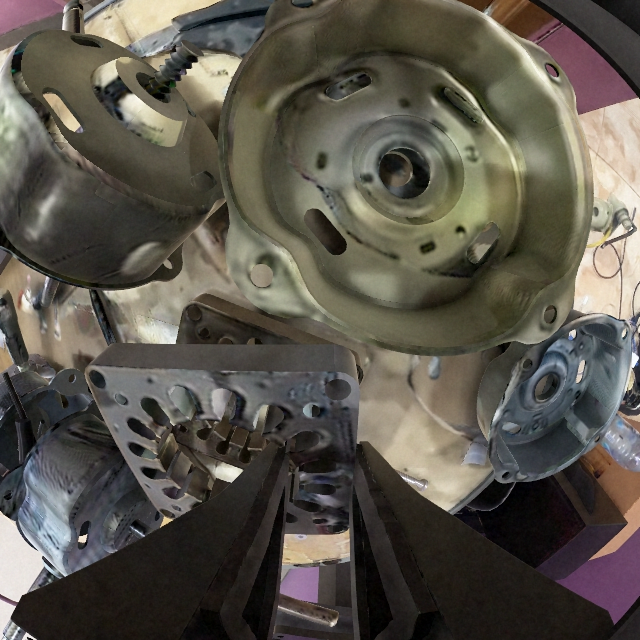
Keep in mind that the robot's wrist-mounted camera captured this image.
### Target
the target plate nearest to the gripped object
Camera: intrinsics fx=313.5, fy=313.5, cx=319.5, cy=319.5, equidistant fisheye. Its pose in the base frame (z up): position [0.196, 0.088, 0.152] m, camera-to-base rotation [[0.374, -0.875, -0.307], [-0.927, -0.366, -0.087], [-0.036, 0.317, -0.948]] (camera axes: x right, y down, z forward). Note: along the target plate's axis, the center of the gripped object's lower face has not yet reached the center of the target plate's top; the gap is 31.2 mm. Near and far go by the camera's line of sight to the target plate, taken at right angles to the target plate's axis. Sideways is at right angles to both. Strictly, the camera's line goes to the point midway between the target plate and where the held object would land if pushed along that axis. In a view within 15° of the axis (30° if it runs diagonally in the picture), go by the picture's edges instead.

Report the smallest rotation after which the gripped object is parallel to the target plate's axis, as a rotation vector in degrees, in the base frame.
[-3, 5, 0]

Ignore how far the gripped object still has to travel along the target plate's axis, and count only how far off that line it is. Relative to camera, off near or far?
Near

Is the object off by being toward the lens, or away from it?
Toward the lens, 8 mm.

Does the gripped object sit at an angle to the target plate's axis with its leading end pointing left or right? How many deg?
4° left

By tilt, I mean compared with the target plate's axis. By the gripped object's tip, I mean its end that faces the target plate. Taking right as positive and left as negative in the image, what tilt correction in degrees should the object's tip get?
4°

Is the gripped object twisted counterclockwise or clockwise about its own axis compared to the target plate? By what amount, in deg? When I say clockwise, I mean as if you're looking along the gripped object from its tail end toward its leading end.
23° counterclockwise

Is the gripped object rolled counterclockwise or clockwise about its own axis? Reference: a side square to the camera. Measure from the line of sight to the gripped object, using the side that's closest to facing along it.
Counterclockwise

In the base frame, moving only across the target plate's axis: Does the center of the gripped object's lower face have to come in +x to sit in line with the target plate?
No

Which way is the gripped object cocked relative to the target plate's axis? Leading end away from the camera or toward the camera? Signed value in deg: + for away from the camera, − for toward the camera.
-5
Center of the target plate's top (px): (248, 409)
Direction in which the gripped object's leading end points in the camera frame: [0.01, -0.41, 0.91]
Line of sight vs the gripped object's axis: 50°
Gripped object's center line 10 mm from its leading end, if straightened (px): (227, 466)
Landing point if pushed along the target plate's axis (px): (255, 395)
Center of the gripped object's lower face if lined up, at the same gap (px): (228, 460)
